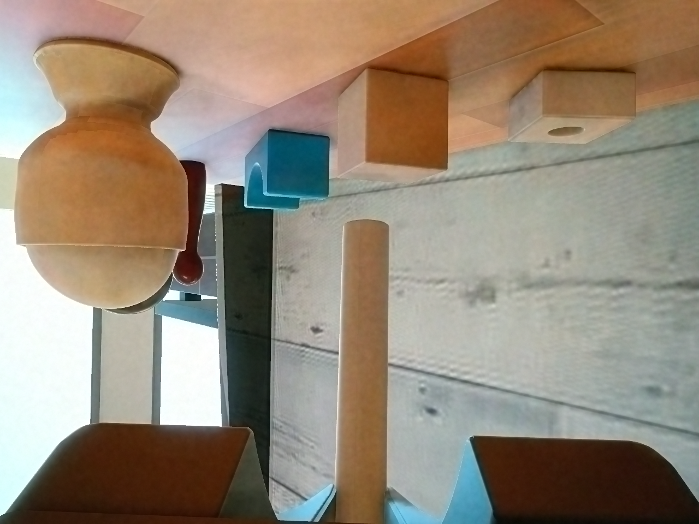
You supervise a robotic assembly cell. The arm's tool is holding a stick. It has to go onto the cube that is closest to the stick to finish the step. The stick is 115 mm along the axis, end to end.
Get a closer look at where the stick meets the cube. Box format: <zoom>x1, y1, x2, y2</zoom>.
<zoom>250, 60, 550, 360</zoom>
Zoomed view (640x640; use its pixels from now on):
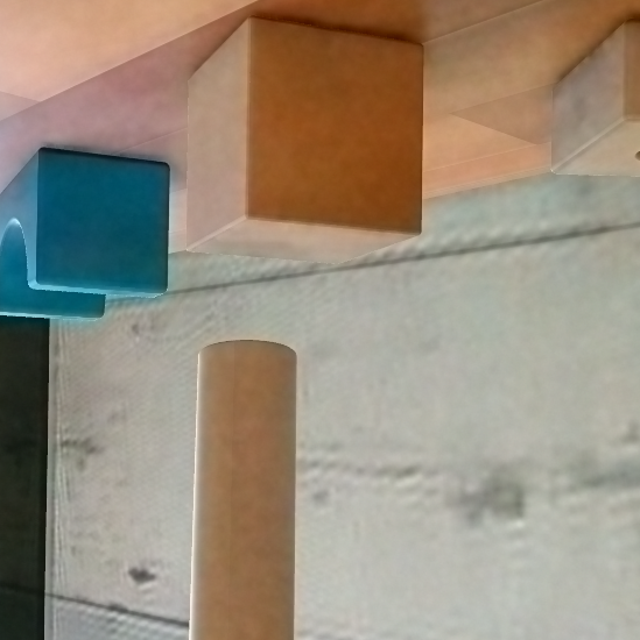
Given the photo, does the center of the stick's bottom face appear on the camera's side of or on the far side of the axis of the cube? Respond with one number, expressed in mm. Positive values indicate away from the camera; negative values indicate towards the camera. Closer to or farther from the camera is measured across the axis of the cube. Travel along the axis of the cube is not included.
-5.0
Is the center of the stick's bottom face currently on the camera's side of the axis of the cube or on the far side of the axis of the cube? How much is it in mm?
5.0 mm to the camera's side
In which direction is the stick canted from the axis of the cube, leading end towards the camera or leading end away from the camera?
away
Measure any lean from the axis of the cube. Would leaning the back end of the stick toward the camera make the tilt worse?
Yes
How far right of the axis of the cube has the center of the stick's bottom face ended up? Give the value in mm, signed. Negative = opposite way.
-7.8
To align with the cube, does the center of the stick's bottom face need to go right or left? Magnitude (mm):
7.8 mm right
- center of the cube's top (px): (298, 244)
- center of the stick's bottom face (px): (247, 353)
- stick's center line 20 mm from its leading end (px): (246, 479)
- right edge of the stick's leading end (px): (296, 353)
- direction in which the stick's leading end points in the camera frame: [0.02, -0.98, 0.21]
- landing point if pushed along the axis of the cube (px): (249, 237)
